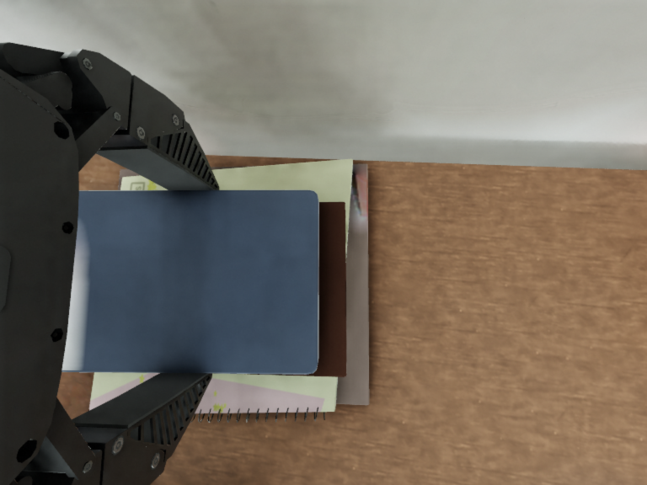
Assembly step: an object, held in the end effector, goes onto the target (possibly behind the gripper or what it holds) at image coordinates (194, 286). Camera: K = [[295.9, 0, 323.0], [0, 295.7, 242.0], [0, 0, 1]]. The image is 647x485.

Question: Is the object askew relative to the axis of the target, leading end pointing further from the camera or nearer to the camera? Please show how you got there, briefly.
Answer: If it were straight, the object would be seen about 28° from end-on
It's seen about 24° from end-on
Its back end leans 28 - 24 = 4° nearer to the camera, so its leading end points further from the camera
Answer: further

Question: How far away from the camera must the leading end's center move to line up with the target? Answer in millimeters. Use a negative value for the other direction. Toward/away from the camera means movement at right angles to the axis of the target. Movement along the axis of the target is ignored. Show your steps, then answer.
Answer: Leading end at x=196, y=278, target at x=194, y=286
Gap along the axis ≈ 9.3 mm
Pushed straight on, it lands at x=204, y=278
Its miss has a component of 9.9 px nearer to the camera
Scale that way ≈ 1.5 px/mm
Offset = 9.9 / 1.5 = 6.6 mm
Answer: 6.6

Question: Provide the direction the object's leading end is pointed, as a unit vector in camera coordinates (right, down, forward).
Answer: [0.02, 0.09, 1.00]

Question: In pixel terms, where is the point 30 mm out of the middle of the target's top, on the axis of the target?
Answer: x=166, y=289

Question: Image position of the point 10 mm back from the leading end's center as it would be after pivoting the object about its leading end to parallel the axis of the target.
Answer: x=188, y=278

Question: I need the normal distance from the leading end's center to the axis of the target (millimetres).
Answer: 8.2
